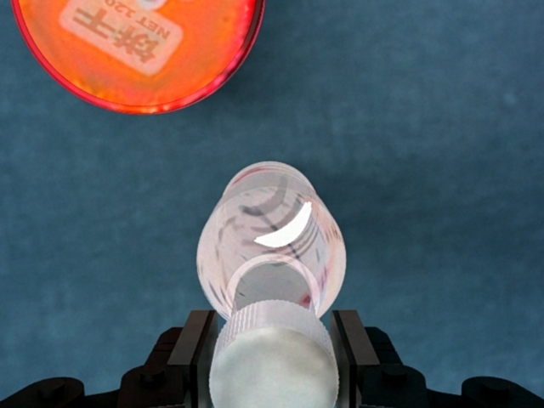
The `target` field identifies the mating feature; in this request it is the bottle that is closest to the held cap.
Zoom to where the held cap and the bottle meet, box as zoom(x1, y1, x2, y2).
zoom(120, 158, 370, 408)
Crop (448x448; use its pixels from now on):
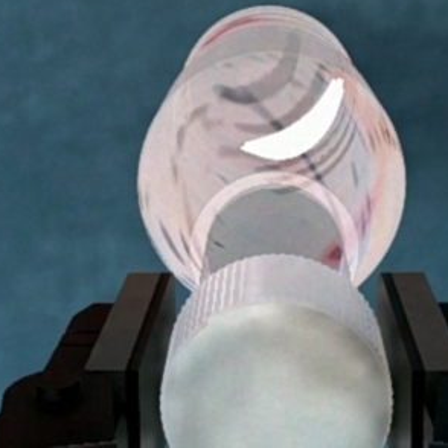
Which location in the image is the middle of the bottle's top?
(274, 255)
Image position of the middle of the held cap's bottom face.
(276, 354)
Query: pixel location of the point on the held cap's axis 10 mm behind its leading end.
(276, 384)
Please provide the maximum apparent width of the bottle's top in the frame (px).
172
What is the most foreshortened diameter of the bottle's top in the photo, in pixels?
163
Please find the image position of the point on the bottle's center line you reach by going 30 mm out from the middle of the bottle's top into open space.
(276, 318)
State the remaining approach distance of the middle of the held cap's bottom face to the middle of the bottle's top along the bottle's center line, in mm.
34.0 mm
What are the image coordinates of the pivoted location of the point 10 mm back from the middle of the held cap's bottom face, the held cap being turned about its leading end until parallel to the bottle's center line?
(277, 383)
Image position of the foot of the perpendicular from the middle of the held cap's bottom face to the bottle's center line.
(277, 328)
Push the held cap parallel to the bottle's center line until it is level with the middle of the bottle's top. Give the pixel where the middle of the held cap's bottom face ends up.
(273, 276)
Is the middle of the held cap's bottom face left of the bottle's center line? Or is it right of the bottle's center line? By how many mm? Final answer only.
0.2 mm left
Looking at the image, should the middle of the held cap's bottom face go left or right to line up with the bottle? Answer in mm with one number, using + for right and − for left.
0.2
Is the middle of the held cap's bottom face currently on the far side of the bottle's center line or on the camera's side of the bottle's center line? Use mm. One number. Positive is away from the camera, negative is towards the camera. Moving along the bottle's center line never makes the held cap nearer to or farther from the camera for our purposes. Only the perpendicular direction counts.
4.2
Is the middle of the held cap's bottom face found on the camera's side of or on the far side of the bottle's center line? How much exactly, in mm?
4.2 mm to the far side
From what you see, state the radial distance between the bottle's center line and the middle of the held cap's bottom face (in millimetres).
4.2
